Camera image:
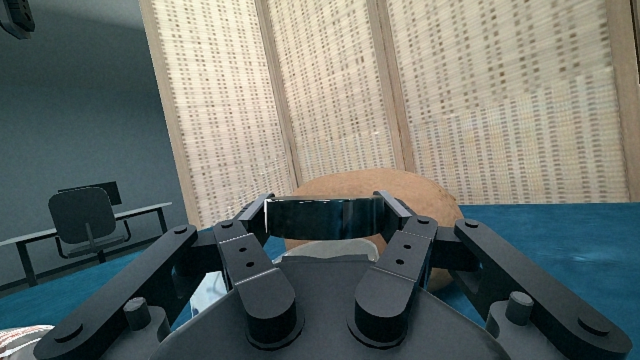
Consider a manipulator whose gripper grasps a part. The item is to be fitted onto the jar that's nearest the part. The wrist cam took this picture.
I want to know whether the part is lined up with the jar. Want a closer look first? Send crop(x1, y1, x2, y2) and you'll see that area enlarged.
crop(220, 130, 450, 360)
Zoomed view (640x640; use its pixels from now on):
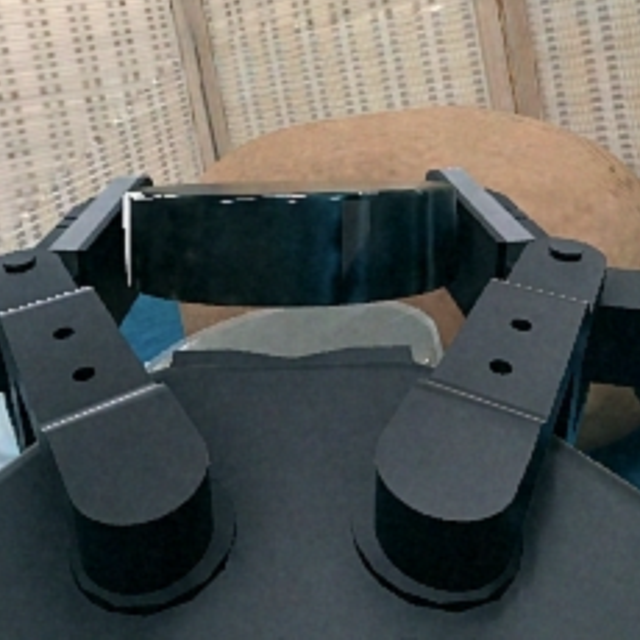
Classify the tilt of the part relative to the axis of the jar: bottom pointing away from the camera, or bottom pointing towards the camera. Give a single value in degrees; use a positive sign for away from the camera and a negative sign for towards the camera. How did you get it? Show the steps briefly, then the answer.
If it were straight, the part would be seen about 75° from end-on
It's seen about 80° from end-on
Its top leans 80 - 75 = 5° away from the camera, so its bottom points towards the camera
Answer: -5
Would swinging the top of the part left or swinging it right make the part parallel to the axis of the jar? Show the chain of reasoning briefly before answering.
Bottom at [291, 272]
10 mm back along its center line: [290, 222]
If it were straight, that would be at [280, 224]
The difference has a component of 9.7 px right
At about 5.01 px/mm, that's 9.7 / 5.01 = 1.9 mm
Its top leans asin(1.9 / 10) = 11° that way, so its bottom points left
Answer: Left
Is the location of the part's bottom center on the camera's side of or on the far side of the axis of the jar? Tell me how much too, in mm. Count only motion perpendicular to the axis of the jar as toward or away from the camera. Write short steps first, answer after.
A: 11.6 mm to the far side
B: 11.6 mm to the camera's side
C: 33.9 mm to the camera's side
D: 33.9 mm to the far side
Bottom at [291, 272], jar at [280, 352]
Gap along the axis ≈ 11.0 mm
Pushed straight on, it lands at [302, 324]
Its miss has a component of 22.0 px away from the camera
Scale that way ≈ 1.9 px/mm
Offset = 22.0 / 1.9 = 11.6 mm
Answer: A
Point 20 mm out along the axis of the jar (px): [257, 247]
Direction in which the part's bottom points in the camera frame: [0.02, 1.00, -0.03]
